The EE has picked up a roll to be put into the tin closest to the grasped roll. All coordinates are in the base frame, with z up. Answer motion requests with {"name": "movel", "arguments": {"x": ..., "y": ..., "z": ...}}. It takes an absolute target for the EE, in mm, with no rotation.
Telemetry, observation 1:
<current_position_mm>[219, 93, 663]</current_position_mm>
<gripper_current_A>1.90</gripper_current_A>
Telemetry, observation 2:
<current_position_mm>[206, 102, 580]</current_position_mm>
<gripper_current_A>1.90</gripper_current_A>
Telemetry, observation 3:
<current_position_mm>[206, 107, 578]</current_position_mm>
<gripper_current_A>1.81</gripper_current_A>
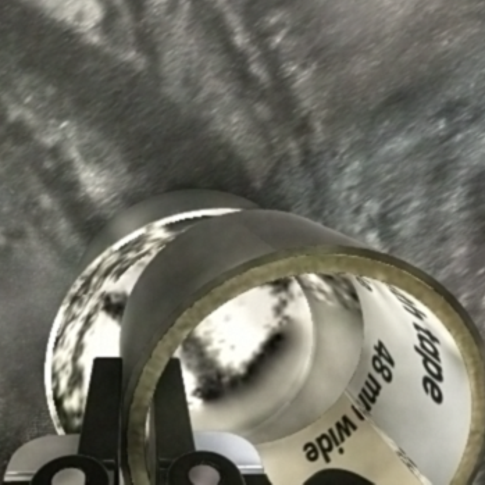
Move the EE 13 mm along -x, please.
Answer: {"name": "movel", "arguments": {"x": 193, "y": 107, "z": 578}}
